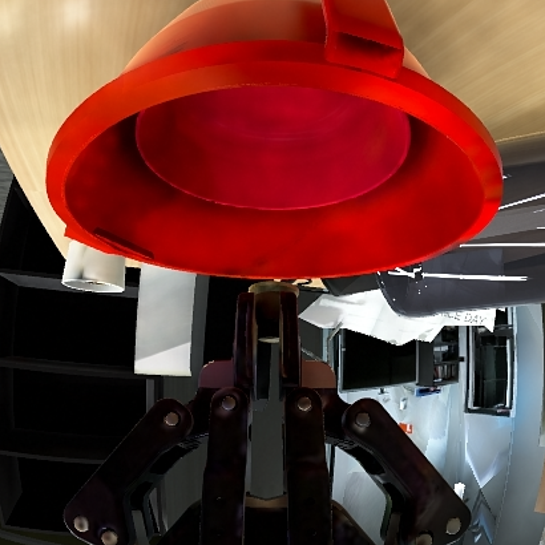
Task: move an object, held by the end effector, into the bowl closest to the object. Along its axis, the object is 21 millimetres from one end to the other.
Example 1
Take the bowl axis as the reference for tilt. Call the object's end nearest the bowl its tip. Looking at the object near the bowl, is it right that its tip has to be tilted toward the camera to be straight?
Yes
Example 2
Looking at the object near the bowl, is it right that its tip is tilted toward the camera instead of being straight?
No
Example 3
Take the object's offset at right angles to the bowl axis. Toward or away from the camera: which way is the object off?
Away from the camera
